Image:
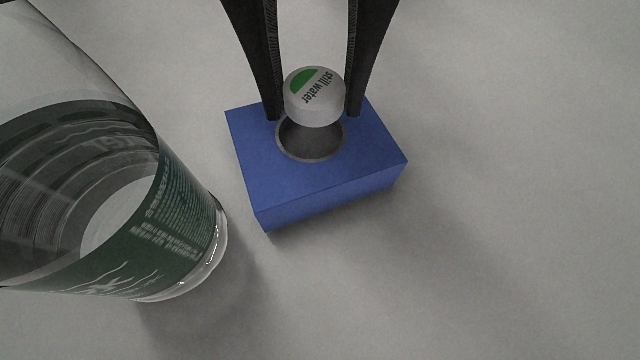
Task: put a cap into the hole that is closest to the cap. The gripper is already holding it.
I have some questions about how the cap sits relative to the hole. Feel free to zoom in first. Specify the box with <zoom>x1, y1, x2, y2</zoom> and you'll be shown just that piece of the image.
<zoom>260, 40, 390, 170</zoom>
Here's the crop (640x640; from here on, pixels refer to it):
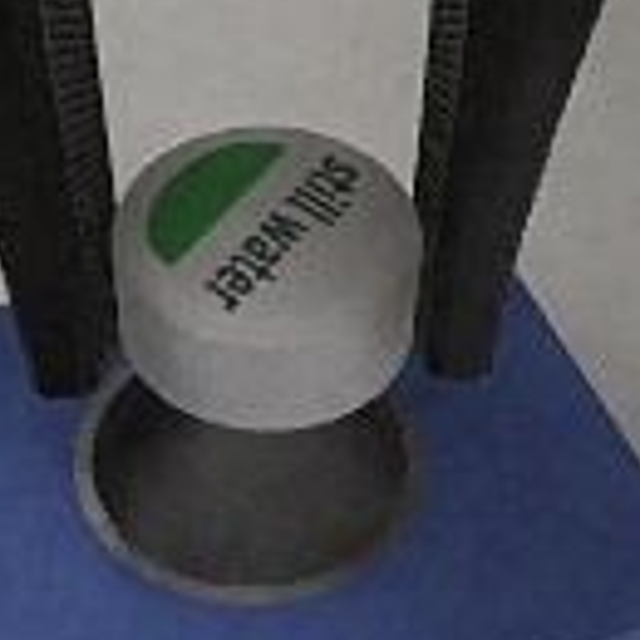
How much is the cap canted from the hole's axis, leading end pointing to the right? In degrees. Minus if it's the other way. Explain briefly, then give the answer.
Leading end at (266, 316)
10 mm back along its center line: (267, 241)
If it were straight, that would be at (267, 241)
The difference has a component of 0.2 px to the left
At about 10.06 px/mm, that's 0.2 / 10.06 = 0.0 mm
Its tail end leans asin(0.0 / 10) = 0° that way
Answer: 0
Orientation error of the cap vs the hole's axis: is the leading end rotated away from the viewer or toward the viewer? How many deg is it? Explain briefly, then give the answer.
If it were straight, the cap would be seen about 45° from end-on
It's seen about 45° from end-on
Its tail end leans 45 - 45 = 0°
Answer: 0°
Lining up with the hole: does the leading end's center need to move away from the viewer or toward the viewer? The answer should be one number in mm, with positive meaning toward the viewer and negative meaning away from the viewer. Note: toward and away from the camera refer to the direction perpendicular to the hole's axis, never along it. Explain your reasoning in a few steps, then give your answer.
Leading end at (266, 316), hole at (250, 454)
Gap along the axis ≈ 16.7 mm
Pushed straight in, it lands at (265, 419)
Its miss has a component of 34.9 px away from the viewer
Scale that way ≈ 6.69 px/mm
Offset = 34.9 / 6.69 = 5.2 mm
Answer: 5.2
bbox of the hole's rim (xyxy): [91, 336, 407, 587]
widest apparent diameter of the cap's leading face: 294 px
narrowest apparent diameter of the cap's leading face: 218 px
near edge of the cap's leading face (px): (267, 431)
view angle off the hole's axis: 39°
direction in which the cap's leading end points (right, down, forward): [-0.03, 0.47, 0.88]
